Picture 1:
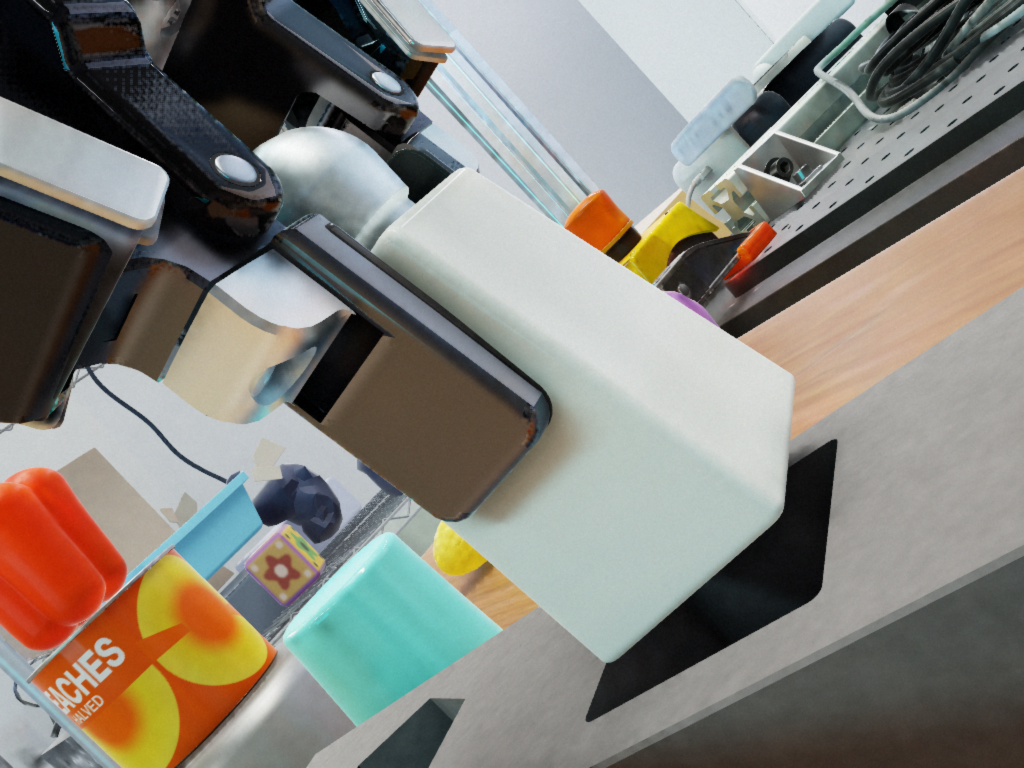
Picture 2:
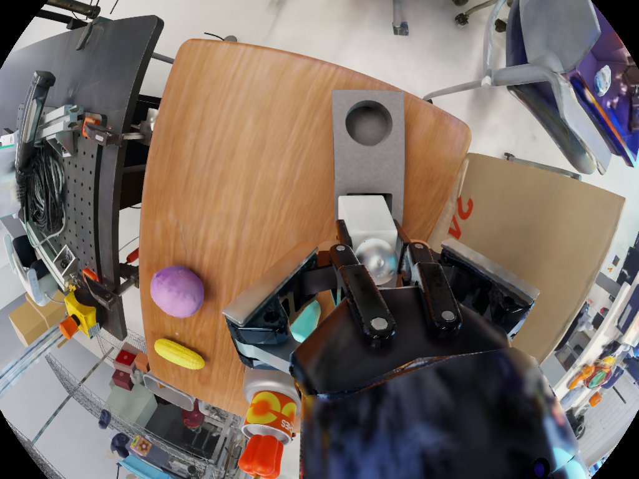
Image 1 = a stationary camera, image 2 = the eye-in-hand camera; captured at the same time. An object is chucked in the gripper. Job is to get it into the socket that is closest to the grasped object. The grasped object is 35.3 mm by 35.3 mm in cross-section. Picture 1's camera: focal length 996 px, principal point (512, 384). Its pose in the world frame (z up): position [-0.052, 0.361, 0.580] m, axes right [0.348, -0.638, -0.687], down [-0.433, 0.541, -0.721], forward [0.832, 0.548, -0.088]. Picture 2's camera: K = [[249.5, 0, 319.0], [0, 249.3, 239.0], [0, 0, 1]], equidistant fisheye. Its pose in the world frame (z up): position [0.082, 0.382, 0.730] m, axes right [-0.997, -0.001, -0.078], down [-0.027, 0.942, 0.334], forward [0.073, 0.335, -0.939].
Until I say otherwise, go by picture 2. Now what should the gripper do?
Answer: Tilt the object's rear end 4° left and 9° up in the image, pivoting on its leading end. Move the object 8 mm right. Then slide it straight in.
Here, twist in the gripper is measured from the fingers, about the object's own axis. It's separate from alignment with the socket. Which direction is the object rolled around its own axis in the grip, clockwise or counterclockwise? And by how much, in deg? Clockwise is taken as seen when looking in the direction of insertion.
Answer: 1° counterclockwise
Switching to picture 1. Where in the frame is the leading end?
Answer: (707, 518)
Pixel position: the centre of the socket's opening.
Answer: (716, 574)
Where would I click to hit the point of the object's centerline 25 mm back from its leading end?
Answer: (563, 410)
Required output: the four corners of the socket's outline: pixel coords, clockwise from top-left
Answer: (645, 559), (838, 435), (821, 595), (582, 726)
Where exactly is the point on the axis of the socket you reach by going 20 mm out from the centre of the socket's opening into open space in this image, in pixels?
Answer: (613, 466)
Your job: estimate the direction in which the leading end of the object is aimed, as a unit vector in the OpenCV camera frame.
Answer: [0.80, 0.60, 0.06]
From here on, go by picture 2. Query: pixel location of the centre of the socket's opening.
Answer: (369, 215)
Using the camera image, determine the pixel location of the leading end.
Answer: (360, 216)
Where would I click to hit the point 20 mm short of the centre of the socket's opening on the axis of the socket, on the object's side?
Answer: (372, 222)
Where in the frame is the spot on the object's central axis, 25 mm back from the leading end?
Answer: (365, 229)
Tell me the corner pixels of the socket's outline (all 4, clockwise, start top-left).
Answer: (346, 193), (392, 193), (390, 237), (346, 237)
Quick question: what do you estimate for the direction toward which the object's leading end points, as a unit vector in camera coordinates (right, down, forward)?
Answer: [0.01, -0.48, 0.88]
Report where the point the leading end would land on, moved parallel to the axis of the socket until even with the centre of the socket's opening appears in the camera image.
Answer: (360, 214)
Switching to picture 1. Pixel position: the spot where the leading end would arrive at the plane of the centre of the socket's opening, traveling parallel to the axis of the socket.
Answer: (728, 539)
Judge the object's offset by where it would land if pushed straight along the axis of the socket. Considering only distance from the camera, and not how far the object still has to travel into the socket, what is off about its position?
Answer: It is too far from the camera
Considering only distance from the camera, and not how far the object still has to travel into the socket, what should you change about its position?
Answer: Move it closer to the camera
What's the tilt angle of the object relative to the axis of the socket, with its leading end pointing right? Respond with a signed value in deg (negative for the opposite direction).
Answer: 10
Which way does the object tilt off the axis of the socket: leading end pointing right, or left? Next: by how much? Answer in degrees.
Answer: 10° right
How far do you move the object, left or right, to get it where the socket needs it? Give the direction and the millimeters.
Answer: 4 mm left
